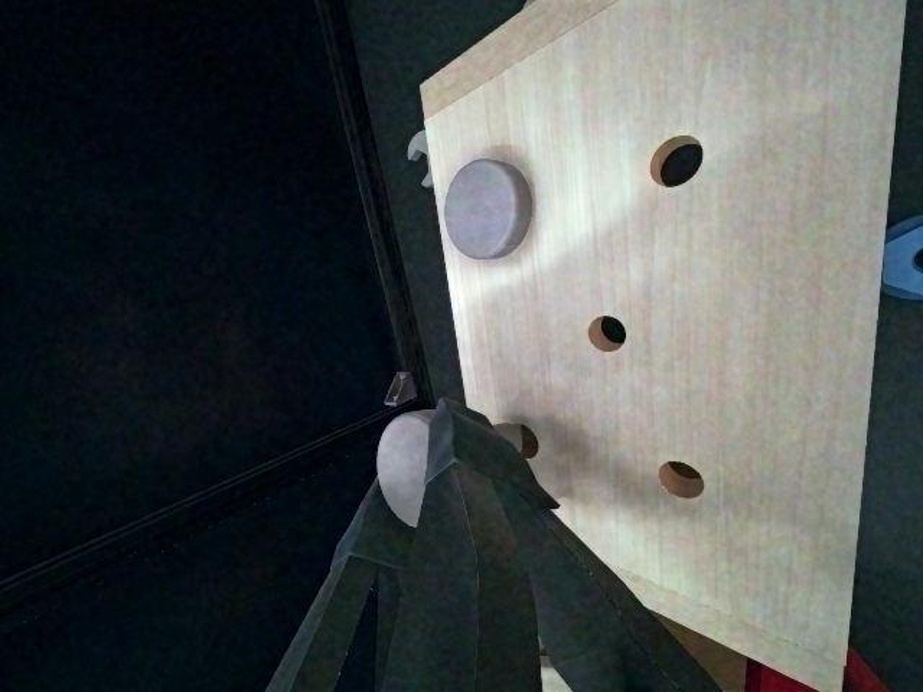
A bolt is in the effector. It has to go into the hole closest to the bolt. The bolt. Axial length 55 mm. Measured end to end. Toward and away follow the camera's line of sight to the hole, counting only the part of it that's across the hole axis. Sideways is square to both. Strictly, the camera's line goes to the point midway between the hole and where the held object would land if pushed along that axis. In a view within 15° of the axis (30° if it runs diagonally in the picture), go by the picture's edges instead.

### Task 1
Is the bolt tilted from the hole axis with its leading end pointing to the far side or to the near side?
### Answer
Far side
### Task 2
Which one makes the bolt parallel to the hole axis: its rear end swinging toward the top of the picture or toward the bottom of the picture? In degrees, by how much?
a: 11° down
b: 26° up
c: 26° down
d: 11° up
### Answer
a
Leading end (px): (507, 439)
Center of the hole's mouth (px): (522, 441)
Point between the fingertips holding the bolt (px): (416, 440)
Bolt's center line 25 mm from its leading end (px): (471, 450)
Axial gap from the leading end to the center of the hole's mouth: 6.6 mm
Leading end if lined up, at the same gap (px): (513, 447)
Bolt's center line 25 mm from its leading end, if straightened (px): (469, 469)
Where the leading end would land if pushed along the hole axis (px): (516, 433)
